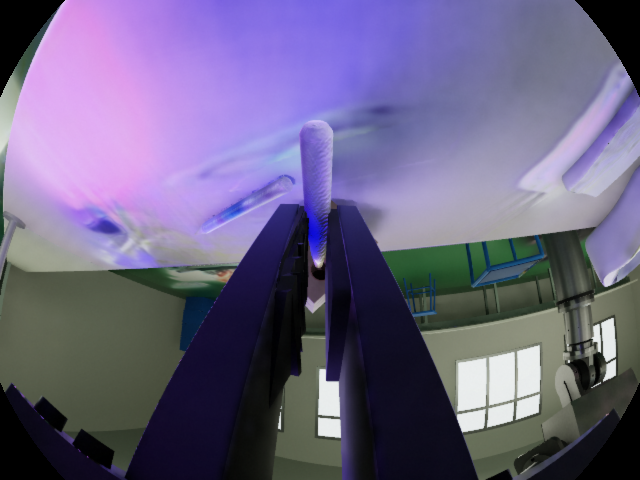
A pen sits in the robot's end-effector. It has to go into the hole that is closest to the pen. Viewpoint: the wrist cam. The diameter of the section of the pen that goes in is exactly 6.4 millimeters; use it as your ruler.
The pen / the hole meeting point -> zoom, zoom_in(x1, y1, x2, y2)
zoom_in(270, 190, 370, 290)
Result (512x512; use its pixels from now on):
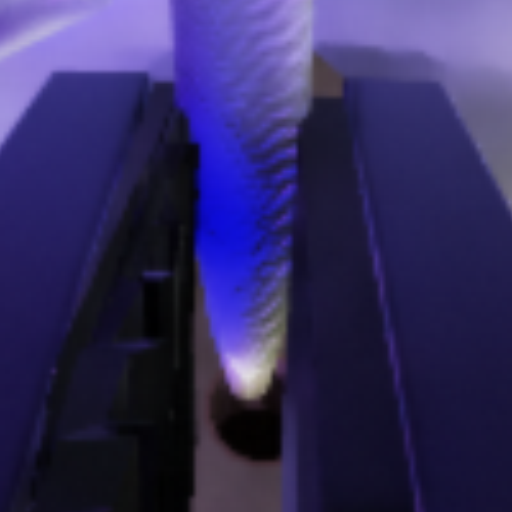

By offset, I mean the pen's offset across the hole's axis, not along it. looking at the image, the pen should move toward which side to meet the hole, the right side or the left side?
the right side

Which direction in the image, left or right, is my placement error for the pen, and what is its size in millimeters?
Left, 1.6 mm

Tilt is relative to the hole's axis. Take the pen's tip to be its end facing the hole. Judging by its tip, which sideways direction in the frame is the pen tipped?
Right

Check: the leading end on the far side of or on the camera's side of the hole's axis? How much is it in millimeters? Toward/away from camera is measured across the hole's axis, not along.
Camera's side, 1.1 mm

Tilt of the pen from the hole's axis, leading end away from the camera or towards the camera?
Towards

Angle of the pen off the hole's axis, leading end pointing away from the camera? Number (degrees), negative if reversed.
-11.4
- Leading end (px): (249, 385)
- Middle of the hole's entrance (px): (264, 408)
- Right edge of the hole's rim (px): (318, 417)
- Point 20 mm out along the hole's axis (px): (279, 329)
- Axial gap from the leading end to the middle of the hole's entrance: 8.8 mm
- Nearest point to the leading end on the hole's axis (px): (270, 377)
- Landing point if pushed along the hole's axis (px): (245, 416)
